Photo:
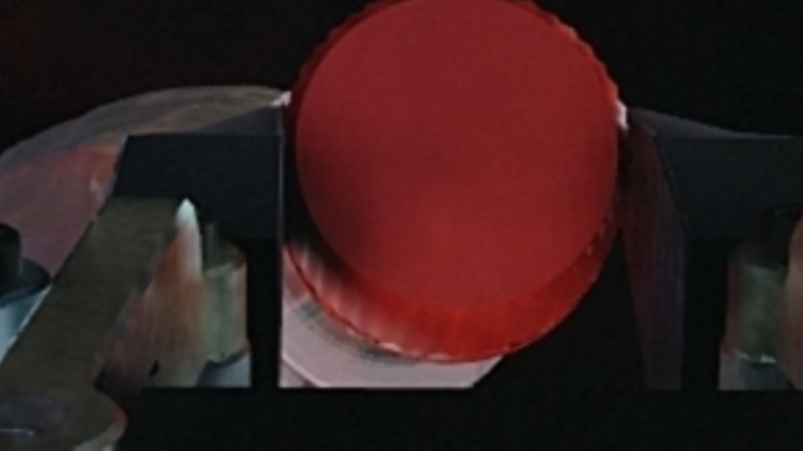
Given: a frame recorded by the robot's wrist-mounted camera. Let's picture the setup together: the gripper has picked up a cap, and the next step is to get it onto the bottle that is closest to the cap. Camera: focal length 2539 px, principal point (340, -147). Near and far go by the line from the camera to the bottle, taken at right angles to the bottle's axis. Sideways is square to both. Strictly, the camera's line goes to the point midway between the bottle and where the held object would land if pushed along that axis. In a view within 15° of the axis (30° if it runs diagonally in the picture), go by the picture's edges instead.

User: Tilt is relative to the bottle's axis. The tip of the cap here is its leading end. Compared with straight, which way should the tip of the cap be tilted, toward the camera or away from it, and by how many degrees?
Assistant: Toward the camera, 23°
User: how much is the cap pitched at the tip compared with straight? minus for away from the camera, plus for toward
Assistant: -23°
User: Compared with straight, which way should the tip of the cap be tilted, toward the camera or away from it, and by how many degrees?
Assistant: Toward the camera, 23°
